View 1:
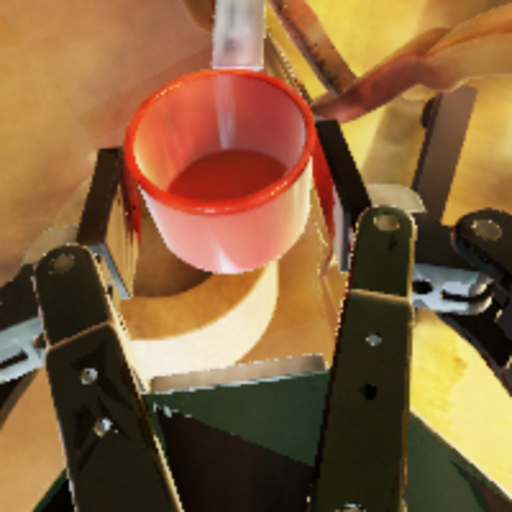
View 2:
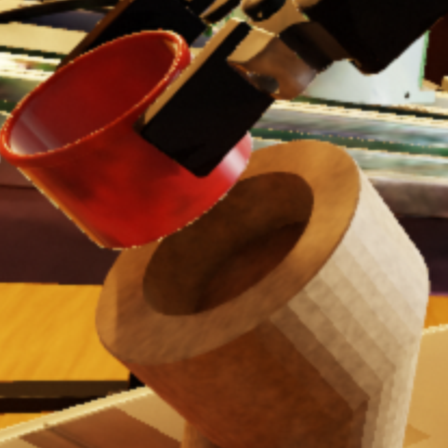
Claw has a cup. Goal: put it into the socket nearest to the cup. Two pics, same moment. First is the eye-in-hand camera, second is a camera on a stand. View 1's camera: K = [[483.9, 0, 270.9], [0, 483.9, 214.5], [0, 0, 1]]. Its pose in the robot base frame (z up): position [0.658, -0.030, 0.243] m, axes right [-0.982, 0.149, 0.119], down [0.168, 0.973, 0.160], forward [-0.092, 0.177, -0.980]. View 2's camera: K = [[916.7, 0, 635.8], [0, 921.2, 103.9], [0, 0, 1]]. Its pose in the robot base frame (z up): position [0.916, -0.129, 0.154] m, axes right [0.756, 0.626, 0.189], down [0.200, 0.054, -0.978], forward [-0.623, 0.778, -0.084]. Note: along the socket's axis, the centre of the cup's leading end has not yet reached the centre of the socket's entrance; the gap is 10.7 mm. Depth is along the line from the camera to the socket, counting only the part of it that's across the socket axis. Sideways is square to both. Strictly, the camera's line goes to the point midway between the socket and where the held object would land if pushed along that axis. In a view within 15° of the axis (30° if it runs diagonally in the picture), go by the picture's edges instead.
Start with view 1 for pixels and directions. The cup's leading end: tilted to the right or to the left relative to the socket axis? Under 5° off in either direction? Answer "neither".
neither
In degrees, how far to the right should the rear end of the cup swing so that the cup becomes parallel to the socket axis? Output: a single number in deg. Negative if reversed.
1
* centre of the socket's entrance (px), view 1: (162, 230)
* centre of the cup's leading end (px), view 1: (233, 206)
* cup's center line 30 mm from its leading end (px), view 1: (221, 144)
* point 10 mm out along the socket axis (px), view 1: (156, 214)
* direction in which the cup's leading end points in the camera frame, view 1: [0.04, 0.56, 0.83]
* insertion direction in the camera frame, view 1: [0.02, 0.57, 0.82]
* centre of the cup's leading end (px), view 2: (172, 182)
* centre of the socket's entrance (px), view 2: (228, 239)
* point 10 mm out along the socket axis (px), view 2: (207, 214)
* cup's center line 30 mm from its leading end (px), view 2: (105, 105)
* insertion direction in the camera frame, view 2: [0.31, 0.73, 0.61]
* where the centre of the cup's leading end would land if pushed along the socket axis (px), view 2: (194, 207)
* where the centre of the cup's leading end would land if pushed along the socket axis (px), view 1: (235, 224)
